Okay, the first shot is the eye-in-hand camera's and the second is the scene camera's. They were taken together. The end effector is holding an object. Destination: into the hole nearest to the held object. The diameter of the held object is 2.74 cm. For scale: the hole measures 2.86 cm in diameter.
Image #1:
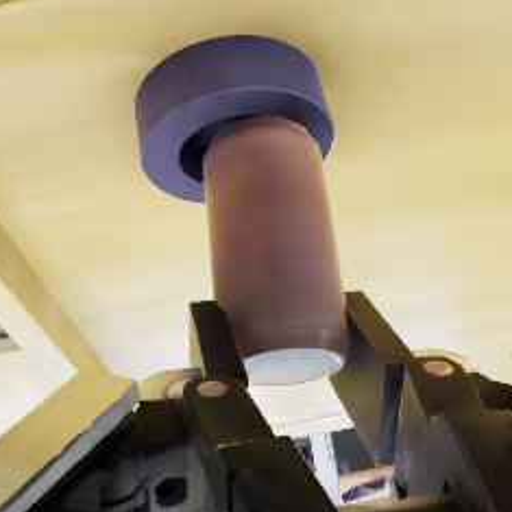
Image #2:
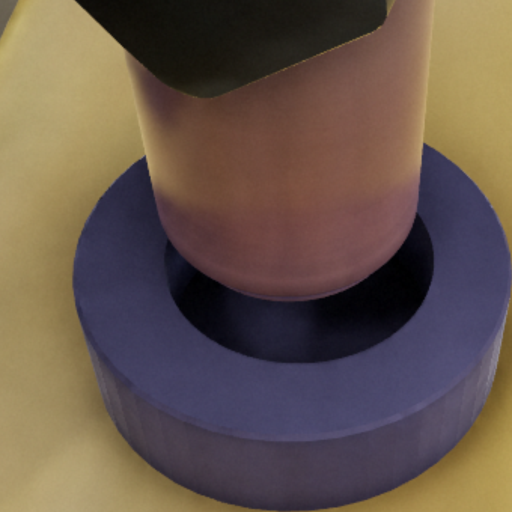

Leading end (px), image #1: [259, 147]
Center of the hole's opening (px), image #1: [238, 152]
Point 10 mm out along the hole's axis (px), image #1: [245, 187]
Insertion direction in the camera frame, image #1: [-0.09, -0.87, 0.49]
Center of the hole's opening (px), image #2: [303, 255]
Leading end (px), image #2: [292, 213]
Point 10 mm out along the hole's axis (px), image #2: [301, 196]
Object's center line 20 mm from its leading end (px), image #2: [285, 92]
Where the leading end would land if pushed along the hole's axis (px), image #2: [292, 219]
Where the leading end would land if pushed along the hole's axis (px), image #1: [259, 143]

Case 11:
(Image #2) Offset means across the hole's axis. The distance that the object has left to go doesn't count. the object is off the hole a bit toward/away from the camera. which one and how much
away, 5.4 mm

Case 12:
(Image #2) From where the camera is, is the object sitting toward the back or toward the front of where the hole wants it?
back

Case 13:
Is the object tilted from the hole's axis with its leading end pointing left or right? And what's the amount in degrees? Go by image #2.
Right, 1°

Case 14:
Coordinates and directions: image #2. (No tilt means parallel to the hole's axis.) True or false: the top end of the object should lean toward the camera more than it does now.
False

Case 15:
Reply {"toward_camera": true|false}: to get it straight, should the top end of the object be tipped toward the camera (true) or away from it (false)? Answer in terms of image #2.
{"toward_camera": false}

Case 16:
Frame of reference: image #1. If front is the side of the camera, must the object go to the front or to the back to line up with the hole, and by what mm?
To the back, 1.9 mm.

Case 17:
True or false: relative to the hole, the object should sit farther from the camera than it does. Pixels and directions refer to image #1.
True
